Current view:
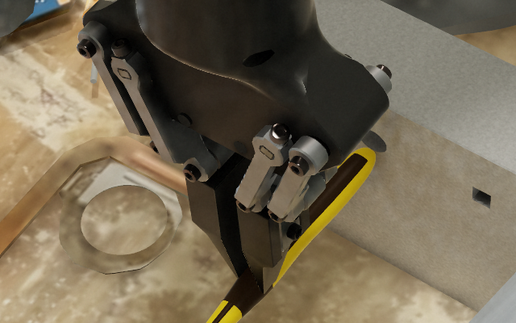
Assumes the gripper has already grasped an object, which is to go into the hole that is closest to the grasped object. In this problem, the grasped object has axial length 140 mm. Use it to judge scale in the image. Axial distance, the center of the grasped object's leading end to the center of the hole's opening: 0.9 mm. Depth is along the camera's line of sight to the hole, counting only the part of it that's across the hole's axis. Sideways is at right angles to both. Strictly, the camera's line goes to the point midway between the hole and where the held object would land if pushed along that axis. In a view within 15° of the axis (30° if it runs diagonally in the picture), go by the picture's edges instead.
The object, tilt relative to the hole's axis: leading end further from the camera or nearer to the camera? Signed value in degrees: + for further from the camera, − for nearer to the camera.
-1
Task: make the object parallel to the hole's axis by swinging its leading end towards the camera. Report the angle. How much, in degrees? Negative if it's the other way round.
-1
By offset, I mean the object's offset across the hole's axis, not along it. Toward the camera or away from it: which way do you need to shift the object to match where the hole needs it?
Toward
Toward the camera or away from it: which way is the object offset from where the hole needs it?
Away
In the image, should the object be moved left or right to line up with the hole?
Left
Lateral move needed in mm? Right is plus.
-2 mm
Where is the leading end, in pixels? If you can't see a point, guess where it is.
(370, 151)
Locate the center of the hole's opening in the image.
(372, 140)
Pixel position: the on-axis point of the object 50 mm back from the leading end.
(285, 247)
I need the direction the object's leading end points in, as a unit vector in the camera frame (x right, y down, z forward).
[0.60, -0.66, 0.45]
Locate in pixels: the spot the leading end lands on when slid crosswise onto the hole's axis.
(370, 142)
